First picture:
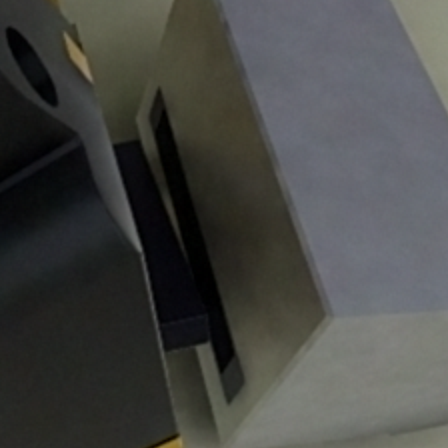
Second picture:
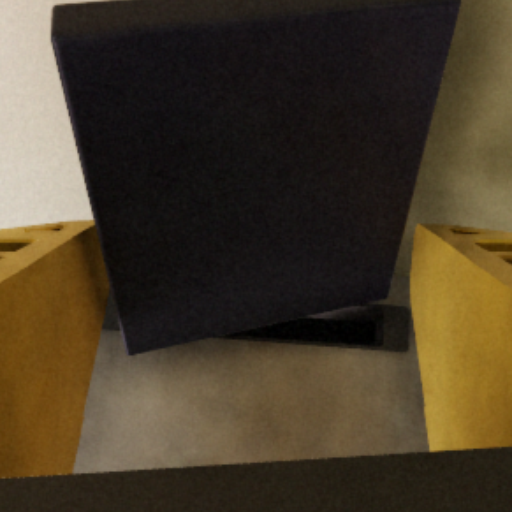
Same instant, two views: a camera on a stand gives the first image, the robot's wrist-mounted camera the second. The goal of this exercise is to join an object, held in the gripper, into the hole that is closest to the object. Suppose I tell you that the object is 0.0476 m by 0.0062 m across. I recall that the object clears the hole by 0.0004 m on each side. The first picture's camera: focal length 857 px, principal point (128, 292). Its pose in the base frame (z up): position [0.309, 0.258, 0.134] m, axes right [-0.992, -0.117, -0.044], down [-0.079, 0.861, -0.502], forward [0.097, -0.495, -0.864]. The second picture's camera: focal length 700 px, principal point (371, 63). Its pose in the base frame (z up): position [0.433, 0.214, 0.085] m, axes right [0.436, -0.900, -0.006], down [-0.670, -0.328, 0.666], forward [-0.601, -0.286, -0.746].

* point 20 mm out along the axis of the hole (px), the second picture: (255, 288)
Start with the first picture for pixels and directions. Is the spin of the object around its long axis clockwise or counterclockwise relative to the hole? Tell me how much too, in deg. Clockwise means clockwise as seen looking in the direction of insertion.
counterclockwise, 18°
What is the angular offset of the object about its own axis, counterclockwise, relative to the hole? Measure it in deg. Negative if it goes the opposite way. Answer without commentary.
18
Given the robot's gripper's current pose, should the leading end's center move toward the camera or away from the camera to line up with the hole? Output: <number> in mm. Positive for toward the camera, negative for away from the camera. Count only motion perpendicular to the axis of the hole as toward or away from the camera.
0.9
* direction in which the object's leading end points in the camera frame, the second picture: [-0.12, 0.75, 0.66]
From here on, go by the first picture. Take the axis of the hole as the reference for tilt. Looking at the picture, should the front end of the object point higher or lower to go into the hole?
lower
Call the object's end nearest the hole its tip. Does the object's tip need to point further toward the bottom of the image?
Yes
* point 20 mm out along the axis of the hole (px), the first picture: (69, 236)
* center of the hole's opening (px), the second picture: (255, 317)
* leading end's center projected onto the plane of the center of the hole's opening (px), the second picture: (261, 315)
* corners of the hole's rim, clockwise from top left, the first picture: (164, 106), (235, 354), (220, 376), (154, 134)
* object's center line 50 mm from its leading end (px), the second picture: (266, 124)
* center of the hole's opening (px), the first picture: (190, 232)
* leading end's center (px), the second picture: (261, 312)
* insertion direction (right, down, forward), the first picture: [0.96, -0.05, 0.28]
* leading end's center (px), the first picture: (171, 229)
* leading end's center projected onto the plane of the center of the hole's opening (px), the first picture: (188, 228)
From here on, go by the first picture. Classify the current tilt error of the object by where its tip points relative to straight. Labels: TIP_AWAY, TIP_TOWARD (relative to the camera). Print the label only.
TIP_TOWARD
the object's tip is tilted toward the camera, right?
yes
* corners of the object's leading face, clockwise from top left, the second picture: (124, 325), (378, 271), (388, 299), (126, 358)
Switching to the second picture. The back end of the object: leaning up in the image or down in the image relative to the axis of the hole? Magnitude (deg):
up, 16°
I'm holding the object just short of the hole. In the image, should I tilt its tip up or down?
Up
